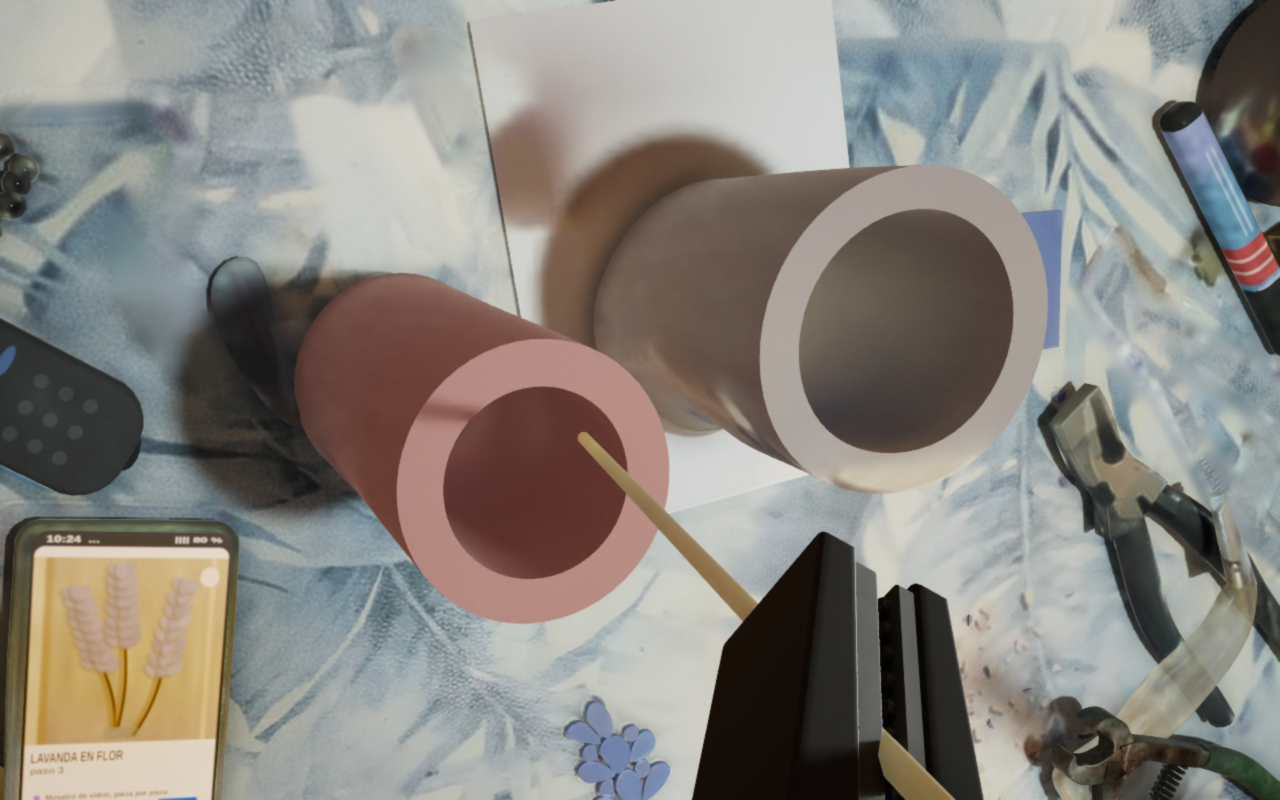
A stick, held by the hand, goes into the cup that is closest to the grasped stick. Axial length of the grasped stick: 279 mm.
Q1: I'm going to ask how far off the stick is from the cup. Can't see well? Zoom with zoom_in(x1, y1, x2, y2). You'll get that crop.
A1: zoom_in(180, 40, 810, 670)
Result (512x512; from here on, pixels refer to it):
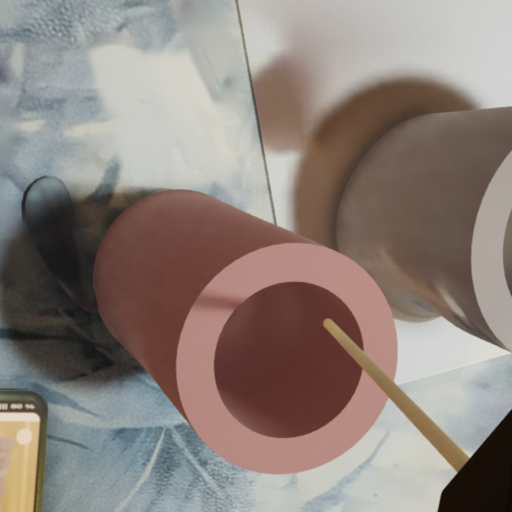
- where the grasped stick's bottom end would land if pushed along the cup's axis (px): [307, 309]
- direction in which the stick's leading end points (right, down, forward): [-0.15, -0.10, 0.98]
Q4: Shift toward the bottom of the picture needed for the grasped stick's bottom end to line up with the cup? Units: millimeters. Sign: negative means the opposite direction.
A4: +17.3
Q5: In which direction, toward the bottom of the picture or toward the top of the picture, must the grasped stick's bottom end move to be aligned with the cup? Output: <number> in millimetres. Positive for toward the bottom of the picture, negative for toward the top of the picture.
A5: +17.3
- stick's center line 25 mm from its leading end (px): [337, 333]
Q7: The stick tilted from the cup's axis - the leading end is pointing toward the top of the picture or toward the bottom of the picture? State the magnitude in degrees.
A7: 6 degrees down
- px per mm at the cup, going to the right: 2.9
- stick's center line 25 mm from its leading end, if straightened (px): [354, 341]
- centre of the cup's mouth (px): [291, 360]
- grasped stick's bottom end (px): [328, 323]
